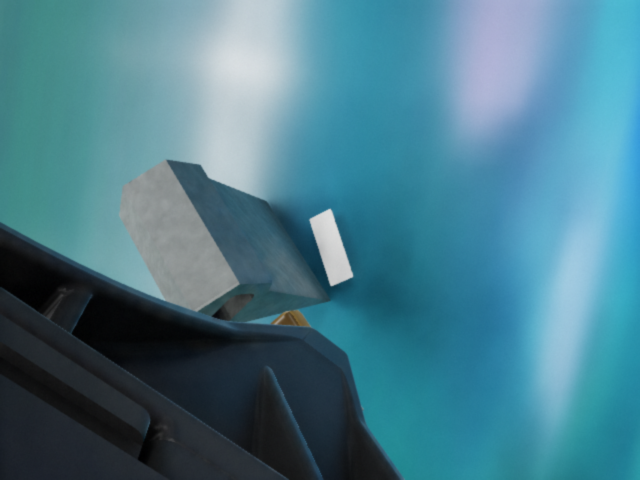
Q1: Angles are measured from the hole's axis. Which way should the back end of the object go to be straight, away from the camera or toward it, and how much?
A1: Toward the camera, 4 degrees.

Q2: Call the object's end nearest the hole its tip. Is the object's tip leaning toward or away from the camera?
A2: It's leaning toward the camera.

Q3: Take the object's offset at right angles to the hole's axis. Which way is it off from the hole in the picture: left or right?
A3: Right

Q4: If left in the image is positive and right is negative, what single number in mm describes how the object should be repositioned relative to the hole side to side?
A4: +9 mm

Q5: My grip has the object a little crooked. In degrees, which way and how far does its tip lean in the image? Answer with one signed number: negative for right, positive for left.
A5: 2°

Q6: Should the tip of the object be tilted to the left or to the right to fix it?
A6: The tip should be tilted to the right.

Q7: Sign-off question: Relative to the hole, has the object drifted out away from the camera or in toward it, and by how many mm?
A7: In toward the camera, 3 mm

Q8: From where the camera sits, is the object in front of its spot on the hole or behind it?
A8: in front
